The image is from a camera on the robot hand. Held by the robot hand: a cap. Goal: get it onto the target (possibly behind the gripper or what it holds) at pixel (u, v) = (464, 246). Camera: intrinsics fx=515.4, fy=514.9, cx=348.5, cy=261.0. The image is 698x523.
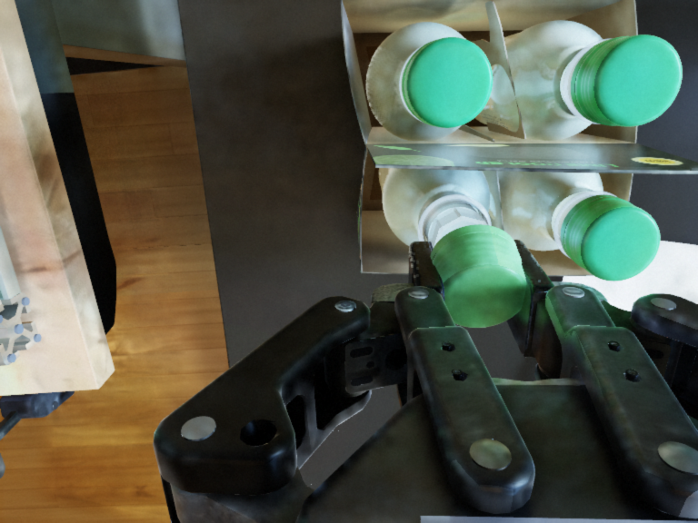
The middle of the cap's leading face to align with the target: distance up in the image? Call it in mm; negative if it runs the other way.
-1
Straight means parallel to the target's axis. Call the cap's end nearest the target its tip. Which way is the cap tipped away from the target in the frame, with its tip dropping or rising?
rising
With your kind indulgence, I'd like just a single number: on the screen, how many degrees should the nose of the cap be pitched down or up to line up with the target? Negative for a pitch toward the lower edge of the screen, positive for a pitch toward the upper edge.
-22°
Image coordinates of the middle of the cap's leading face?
[473, 258]
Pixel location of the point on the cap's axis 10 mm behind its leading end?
[478, 281]
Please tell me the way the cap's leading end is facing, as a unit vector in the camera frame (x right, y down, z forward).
[0.03, -0.66, 0.75]
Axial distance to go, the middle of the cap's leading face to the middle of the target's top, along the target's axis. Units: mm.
14 mm
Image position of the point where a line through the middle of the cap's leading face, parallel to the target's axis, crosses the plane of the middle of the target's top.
[464, 244]
